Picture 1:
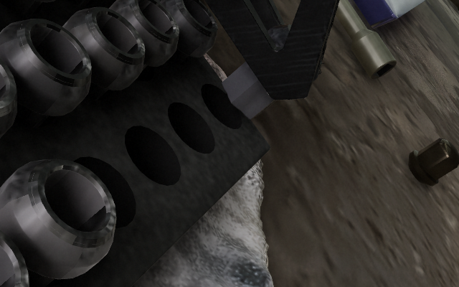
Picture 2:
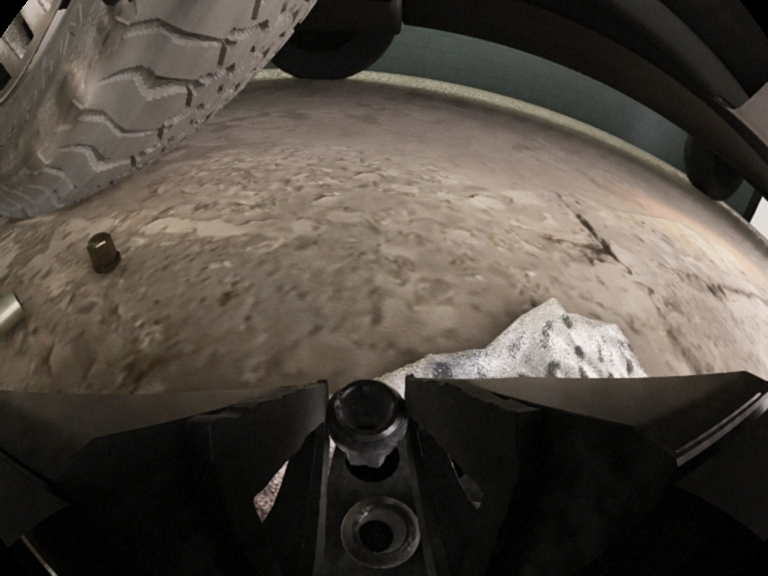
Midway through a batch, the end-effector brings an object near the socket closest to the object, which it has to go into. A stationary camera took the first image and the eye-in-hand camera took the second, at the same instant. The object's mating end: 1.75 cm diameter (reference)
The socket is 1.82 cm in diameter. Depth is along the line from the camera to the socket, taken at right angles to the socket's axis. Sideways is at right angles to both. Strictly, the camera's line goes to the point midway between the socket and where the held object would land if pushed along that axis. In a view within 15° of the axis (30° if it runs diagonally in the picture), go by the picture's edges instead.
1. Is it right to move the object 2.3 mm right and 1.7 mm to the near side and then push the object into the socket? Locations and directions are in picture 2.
No. Swing the object's tail end 4 deg right, pivoting on its leading end. Then make that move, and push it straight in.
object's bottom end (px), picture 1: (239, 100)
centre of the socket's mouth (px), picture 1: (221, 106)
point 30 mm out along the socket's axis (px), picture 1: (288, 49)
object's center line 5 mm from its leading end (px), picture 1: (250, 90)
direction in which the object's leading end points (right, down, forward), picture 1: [-0.71, 0.58, 0.39]
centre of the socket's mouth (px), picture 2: (372, 456)
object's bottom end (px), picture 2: (367, 445)
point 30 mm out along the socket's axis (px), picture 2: (381, 420)
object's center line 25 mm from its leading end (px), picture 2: (366, 412)
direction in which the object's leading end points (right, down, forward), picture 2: [-0.04, 0.75, 0.66]
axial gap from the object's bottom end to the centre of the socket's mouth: 5.6 mm
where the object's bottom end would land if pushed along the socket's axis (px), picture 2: (366, 450)
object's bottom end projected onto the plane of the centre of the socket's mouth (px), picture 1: (227, 109)
